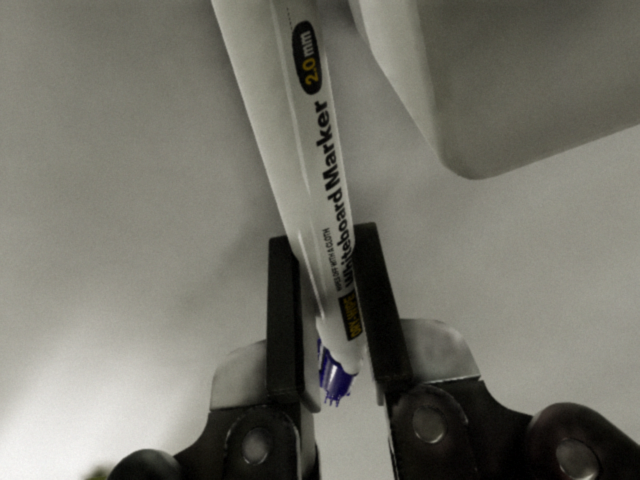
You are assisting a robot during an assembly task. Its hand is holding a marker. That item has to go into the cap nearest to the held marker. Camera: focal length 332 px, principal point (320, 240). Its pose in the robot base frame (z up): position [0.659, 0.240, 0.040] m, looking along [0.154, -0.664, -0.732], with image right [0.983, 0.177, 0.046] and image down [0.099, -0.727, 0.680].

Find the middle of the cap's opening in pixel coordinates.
(345, 351)
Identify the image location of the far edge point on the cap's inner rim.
(349, 337)
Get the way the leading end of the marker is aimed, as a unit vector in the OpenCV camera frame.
[0.18, 0.73, 0.65]
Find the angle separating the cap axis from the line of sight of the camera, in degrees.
31
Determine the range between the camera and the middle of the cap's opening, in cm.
14.5 cm
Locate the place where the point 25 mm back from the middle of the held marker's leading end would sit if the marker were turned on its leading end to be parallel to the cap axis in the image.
(367, 337)
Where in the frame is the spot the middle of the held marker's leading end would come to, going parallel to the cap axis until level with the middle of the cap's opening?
(351, 384)
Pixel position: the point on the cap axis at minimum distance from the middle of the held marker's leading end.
(348, 340)
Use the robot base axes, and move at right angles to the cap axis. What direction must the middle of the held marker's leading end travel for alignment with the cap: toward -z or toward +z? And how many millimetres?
13.9 mm -z
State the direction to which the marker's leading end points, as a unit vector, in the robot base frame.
[0.35, -0.94, 0.03]
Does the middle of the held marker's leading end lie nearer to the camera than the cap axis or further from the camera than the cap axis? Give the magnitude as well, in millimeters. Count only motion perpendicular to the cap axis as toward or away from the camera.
12.6 mm nearer
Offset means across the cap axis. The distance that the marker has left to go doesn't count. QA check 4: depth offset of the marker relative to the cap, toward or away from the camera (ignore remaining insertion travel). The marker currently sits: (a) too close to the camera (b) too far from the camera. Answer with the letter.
a
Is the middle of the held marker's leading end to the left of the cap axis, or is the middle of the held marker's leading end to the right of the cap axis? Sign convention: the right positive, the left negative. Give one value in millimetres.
6.1
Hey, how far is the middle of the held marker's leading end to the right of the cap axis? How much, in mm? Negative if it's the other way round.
6.1
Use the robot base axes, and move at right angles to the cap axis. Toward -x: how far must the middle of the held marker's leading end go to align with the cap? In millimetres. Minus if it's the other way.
0.8
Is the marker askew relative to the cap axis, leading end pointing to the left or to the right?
Right
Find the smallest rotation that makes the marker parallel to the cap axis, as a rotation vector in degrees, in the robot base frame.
[1, 0, -16]
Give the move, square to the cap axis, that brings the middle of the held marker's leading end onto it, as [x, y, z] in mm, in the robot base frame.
[-0.8, -0.1, -13.9]
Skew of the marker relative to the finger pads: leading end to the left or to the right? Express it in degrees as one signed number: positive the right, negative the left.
1
